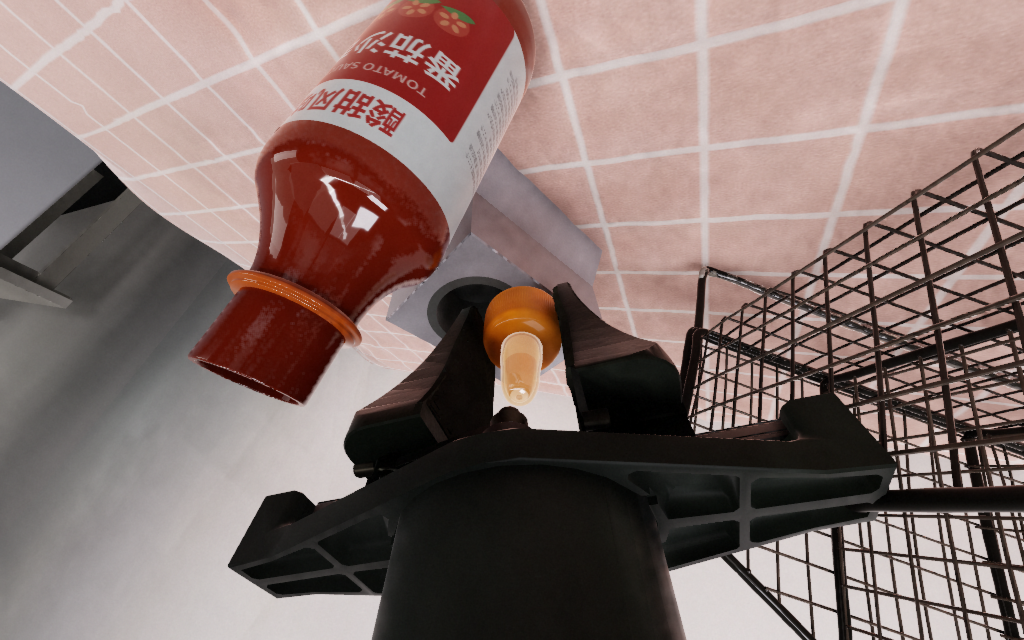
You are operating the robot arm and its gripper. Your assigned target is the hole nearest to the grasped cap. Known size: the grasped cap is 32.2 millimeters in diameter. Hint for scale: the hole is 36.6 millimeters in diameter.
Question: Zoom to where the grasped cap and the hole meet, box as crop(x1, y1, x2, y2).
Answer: crop(400, 210, 670, 480)
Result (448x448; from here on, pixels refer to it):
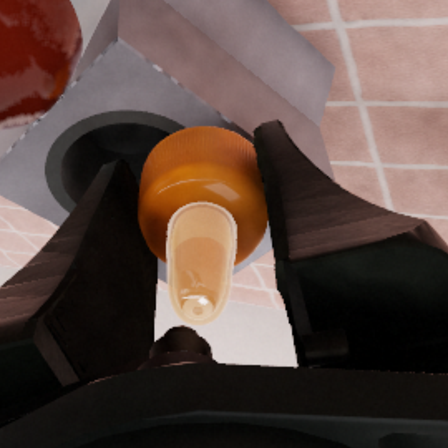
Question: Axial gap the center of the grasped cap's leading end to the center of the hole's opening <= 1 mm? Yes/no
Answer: No
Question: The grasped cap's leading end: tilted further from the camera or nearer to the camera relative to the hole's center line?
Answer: Further
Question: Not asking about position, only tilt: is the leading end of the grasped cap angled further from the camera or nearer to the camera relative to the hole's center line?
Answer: Further
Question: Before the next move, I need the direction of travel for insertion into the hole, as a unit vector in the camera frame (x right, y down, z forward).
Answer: [-0.04, -0.69, 0.72]
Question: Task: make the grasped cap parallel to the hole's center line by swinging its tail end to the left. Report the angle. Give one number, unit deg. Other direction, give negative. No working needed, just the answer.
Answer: -4
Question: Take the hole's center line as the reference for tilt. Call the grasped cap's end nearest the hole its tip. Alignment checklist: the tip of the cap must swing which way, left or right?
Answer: left
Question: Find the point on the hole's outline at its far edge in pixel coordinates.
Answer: (133,222)
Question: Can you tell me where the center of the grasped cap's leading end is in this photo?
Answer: (204,182)
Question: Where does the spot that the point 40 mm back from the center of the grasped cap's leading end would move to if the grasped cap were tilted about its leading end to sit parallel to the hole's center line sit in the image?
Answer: (217,314)
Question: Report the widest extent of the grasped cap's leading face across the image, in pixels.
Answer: 127 px
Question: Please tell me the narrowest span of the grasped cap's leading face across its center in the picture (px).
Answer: 110 px
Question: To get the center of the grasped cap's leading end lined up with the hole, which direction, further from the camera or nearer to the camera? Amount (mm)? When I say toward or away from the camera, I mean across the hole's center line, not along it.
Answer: Further, 6 mm
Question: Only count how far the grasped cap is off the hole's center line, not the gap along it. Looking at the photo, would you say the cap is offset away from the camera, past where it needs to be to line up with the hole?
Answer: No
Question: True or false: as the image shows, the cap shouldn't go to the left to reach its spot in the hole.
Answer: False
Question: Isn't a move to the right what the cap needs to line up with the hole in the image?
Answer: No
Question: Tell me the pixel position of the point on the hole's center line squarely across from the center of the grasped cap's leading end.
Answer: (128,201)
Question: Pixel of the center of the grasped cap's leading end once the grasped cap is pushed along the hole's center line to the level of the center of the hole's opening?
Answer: (202,157)
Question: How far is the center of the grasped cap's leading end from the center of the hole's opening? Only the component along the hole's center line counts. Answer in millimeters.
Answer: 9 mm
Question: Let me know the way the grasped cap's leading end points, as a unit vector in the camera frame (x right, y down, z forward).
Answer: [0.03, -0.50, 0.87]
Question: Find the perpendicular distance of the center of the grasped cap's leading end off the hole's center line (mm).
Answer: 20 mm
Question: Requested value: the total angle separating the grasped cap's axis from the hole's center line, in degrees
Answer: 15 deg
